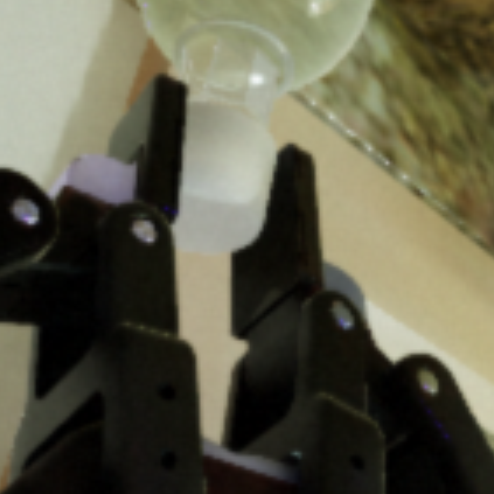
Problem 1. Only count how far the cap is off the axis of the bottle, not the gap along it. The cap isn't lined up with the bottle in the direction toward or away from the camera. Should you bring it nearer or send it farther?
Farther
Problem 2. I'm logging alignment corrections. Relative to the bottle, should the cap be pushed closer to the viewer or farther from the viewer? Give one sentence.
It should be pushed farther from the viewer.
